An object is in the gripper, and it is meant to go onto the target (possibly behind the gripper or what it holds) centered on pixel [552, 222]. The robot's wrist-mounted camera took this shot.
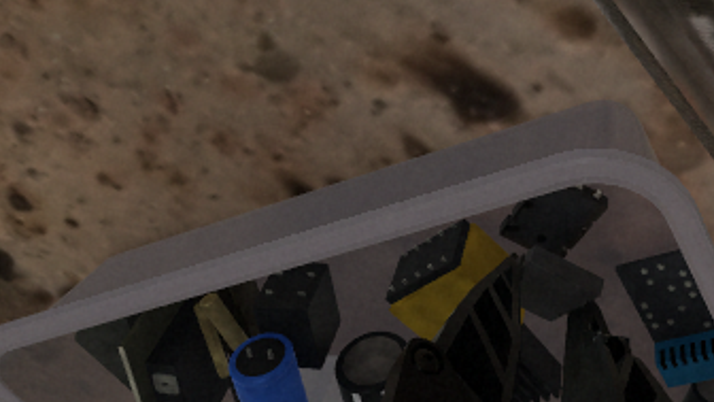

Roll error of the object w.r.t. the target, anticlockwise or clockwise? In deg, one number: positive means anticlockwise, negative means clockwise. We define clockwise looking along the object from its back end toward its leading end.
0
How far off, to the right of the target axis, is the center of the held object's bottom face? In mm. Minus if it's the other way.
0.3
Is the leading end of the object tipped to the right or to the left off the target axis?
right
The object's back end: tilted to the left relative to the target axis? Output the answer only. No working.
yes
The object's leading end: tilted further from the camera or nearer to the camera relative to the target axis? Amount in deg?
18 degrees nearer
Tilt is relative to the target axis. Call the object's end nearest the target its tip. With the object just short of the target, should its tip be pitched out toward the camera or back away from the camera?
Back away from the camera
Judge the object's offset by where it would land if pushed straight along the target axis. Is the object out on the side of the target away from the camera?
Yes
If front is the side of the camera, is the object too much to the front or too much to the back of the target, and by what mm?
Too much to the back, 1.6 mm.
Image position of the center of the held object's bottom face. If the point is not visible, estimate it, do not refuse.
[546, 276]
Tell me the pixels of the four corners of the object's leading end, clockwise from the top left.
[493, 274], [535, 243], [604, 278], [556, 305]
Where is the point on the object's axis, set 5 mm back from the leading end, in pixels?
[541, 294]
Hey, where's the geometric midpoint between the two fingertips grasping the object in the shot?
[544, 276]
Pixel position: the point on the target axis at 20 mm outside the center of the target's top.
[545, 277]
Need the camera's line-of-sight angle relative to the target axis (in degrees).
43
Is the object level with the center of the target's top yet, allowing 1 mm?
no
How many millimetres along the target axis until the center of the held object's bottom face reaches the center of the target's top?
18.2 mm
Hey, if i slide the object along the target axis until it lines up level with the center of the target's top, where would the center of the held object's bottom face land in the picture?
[552, 227]
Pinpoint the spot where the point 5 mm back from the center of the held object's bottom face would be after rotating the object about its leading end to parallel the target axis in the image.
[544, 291]
